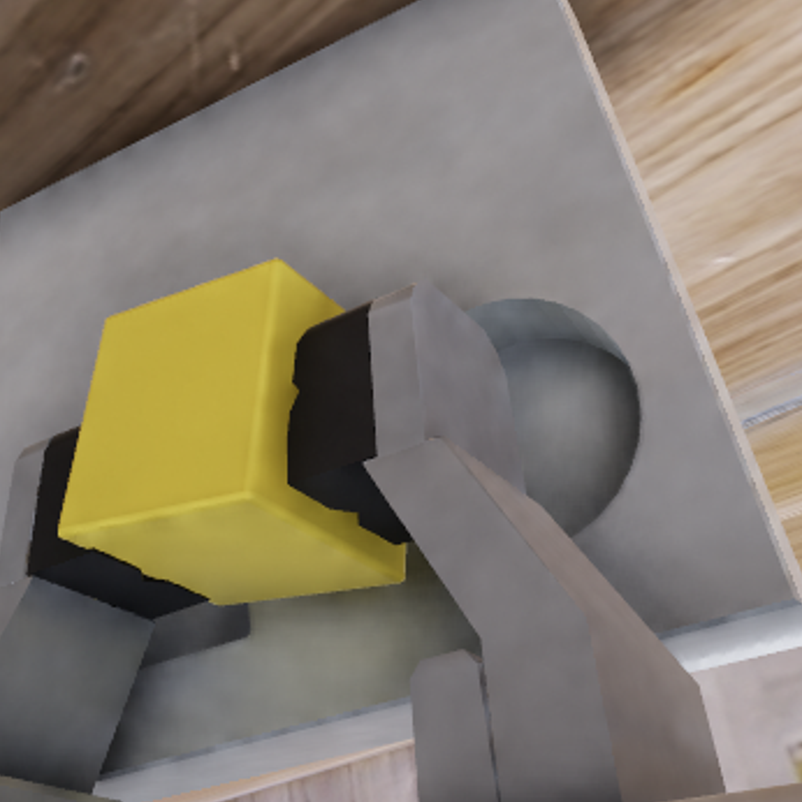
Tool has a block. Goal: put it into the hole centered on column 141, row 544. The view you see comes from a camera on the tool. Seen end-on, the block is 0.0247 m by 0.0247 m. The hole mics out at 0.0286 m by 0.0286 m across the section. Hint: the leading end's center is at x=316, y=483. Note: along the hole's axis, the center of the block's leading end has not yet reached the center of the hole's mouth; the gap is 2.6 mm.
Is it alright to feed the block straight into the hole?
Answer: Not yet. Swing the block's tail end 9° toward the viewer, pivoting on its leading end. Roll it 11° anticlockwise, as seen from its tail end. Move the block 0.0145 m toward the bottom of the picture and 0.0217 m away from the viewer. Then push it straight in.
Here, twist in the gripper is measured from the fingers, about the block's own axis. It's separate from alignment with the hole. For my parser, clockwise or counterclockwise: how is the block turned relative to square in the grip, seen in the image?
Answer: clockwise
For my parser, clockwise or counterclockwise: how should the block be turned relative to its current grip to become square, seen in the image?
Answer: counterclockwise
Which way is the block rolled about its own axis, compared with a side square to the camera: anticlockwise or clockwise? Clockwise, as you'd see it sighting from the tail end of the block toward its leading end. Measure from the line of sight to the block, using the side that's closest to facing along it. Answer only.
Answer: Anticlockwise
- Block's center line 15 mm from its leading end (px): x=230, y=432
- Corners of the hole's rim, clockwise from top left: x=52, y=469, x=230, y=401, x=251, y=636, x=48, y=695
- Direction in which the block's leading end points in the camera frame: [0.60, 0.51, 0.62]
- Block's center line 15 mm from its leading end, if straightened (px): x=244, y=441
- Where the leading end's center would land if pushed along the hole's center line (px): x=328, y=490
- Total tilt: 9°
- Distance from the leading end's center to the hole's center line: 0.0261 m
